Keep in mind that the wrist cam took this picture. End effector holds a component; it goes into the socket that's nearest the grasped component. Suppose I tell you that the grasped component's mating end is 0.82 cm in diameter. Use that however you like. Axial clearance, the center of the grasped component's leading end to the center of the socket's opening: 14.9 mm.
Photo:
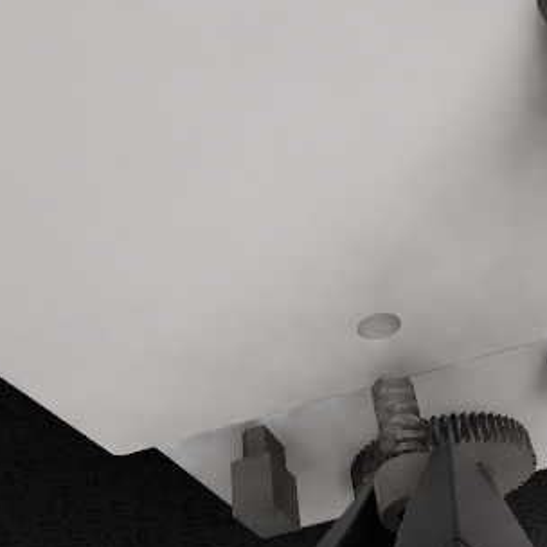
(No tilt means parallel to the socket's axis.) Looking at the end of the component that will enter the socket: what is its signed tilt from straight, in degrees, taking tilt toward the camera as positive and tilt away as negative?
-11°
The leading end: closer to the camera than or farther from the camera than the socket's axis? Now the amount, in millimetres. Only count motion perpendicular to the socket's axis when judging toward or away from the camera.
0.0 mm
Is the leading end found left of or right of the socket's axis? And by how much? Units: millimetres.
0.0 mm
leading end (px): (392, 387)
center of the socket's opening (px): (379, 327)
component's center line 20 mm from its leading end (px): (410, 473)
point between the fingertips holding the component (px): (425, 472)
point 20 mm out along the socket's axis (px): (396, 410)
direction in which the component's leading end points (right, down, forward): [-0.10, -0.67, 0.73]
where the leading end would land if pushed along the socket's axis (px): (379, 327)
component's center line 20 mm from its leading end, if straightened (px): (412, 483)
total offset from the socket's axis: 0.0 mm
